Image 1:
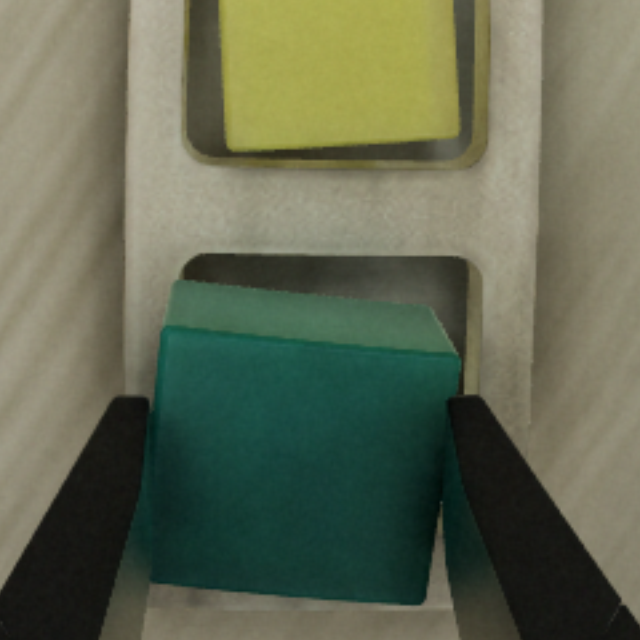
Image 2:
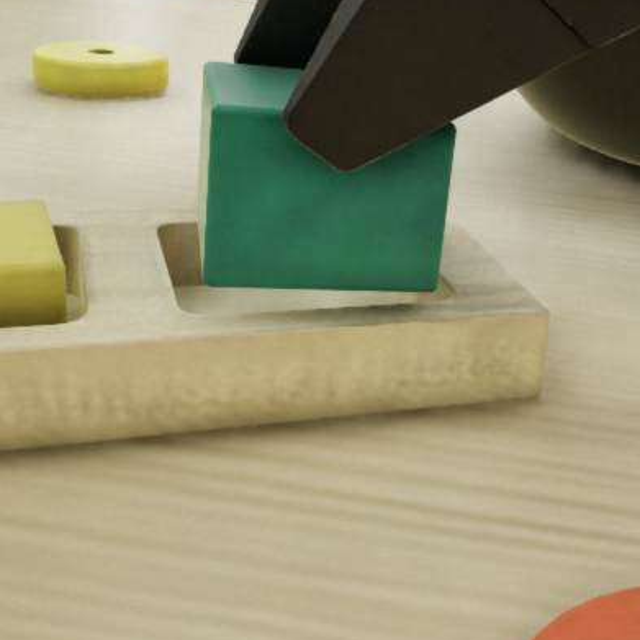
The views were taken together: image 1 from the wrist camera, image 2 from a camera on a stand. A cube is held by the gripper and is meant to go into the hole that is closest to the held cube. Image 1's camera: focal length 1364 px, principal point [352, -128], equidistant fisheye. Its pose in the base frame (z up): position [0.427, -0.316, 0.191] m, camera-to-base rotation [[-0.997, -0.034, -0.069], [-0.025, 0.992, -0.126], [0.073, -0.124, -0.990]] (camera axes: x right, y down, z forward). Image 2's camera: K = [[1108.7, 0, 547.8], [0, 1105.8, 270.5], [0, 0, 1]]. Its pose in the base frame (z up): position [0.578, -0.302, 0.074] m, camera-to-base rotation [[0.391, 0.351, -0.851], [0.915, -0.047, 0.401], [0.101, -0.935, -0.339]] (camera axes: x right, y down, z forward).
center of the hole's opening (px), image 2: [299, 258]
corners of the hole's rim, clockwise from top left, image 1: [178, 250], [484, 255], [473, 535], [175, 533]
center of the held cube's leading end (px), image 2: [310, 252]
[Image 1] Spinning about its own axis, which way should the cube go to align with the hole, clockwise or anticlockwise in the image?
It should go anticlockwise.
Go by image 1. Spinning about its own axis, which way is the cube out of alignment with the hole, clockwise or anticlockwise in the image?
It's out clockwise.
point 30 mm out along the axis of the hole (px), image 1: [344, 468]
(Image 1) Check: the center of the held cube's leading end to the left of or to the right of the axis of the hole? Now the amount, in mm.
5 mm left
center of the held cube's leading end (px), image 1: [289, 408]
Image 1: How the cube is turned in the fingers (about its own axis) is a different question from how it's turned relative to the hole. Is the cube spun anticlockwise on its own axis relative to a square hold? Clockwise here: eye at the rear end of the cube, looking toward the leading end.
no
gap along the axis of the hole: 3 mm
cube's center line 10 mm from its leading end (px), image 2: [315, 188]
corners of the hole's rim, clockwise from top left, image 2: [153, 222], [388, 215], [461, 299], [180, 316]
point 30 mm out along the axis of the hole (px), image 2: [304, 65]
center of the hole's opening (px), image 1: [328, 399]
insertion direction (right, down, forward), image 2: [-0.10, 0.94, 0.34]
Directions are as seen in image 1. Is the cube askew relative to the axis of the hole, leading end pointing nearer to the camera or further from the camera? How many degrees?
3 degrees nearer
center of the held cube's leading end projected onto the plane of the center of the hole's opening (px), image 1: [288, 402]
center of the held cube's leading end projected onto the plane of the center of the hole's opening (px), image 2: [309, 270]
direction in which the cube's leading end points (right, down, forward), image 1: [-0.08, 0.07, 0.99]
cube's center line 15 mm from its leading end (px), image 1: [293, 447]
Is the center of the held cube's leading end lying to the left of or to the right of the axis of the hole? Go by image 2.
right
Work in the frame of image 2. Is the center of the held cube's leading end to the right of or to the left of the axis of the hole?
right
